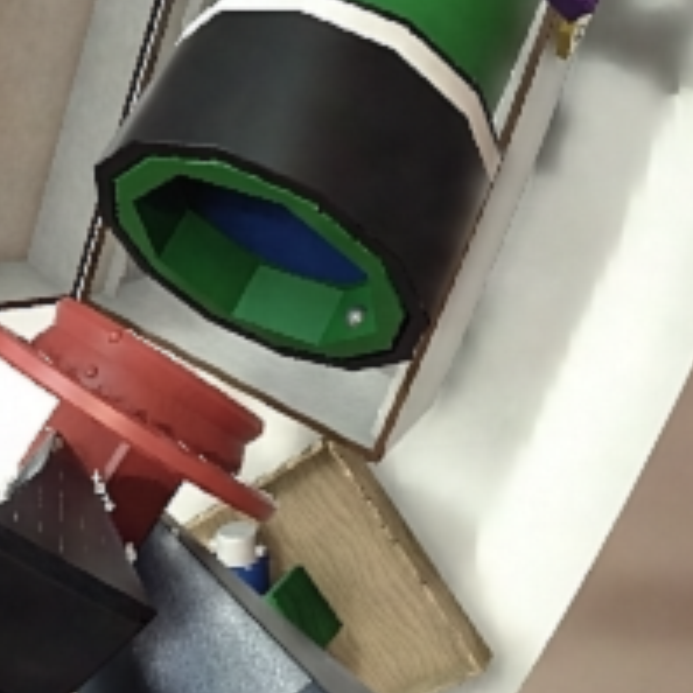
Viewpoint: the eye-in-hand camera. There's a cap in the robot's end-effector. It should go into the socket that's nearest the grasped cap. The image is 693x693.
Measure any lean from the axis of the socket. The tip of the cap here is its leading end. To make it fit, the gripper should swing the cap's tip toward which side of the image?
Left
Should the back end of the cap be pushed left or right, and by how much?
Right, 3°
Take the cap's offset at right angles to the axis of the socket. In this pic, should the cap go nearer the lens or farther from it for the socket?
Nearer
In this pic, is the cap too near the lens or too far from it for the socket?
Too far
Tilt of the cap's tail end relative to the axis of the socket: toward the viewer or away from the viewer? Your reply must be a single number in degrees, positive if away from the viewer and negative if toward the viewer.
17
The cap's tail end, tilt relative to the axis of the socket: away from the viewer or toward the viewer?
Away
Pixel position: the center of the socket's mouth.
[253, 266]
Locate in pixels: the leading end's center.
[165, 359]
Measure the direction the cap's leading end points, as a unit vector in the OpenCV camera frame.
[0.54, -0.84, 0.09]
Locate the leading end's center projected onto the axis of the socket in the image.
[202, 356]
